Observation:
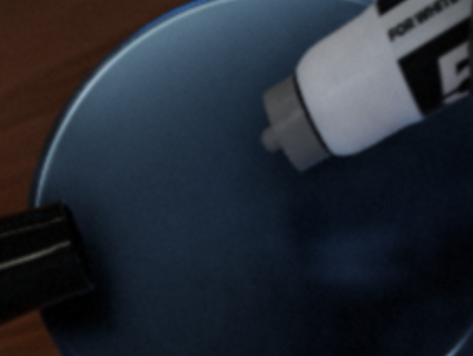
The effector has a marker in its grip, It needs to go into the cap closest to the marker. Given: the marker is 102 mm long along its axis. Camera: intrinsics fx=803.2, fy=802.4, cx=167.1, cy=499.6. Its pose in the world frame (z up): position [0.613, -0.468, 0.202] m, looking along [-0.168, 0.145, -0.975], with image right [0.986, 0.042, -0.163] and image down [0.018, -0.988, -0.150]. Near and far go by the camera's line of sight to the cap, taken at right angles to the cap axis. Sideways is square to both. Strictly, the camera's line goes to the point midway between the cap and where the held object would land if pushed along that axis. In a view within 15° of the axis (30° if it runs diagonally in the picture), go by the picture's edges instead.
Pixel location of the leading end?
(263,145)
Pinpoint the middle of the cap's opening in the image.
(78,244)
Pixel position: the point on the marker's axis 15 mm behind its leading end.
(350,91)
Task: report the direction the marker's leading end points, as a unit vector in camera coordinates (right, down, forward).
[-0.82, 0.32, 0.47]
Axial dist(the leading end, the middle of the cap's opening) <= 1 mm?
No
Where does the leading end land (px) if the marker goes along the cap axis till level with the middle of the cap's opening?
(64,212)
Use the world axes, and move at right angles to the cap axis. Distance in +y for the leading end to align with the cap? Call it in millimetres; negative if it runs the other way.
-2.5
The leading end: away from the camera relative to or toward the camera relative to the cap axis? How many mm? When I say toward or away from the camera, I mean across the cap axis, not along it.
Hard to tell from this view: somewhere between 7.0 mm toward and 6.0 mm away. I'd look again from closer, or from another side.
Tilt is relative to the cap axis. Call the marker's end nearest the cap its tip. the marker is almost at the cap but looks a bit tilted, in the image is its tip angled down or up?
its tip is angled down.
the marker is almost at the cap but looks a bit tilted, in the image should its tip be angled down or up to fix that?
its tip should be angled up.
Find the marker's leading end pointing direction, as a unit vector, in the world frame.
[-0.88, -0.28, -0.38]
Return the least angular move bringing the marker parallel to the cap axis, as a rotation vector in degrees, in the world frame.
[-7, 21, 0]
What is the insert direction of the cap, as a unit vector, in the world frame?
[-0.95, -0.30, 0.00]
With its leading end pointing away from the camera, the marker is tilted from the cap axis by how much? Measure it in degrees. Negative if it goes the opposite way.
+19
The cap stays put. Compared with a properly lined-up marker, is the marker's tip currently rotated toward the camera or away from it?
The tip is rotated 19° away from the camera.
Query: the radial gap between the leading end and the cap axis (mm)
6.9
